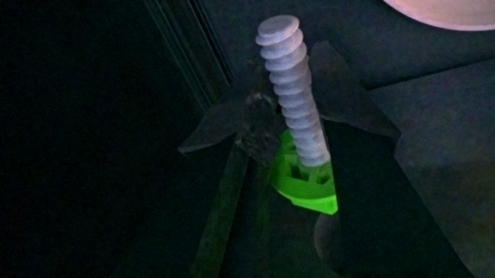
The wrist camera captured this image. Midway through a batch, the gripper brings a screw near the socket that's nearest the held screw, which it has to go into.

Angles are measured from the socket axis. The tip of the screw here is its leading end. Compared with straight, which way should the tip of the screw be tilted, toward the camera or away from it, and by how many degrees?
Toward the camera, 5°
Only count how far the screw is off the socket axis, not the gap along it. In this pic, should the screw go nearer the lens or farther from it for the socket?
Nearer
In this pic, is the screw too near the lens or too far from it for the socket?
Too far
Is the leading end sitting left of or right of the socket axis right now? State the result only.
left
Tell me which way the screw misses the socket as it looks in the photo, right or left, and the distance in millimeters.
Left, 7.0 millimeters
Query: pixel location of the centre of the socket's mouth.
[361, 230]
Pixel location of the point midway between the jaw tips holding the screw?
[293, 61]
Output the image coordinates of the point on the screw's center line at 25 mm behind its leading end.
[307, 125]
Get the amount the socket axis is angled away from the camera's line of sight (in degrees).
36
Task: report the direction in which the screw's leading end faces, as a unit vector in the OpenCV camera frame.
[0.26, 0.81, 0.52]
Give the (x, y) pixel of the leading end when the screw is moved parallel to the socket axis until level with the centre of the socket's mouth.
[341, 230]
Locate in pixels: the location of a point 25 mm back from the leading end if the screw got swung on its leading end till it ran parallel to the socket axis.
[307, 120]
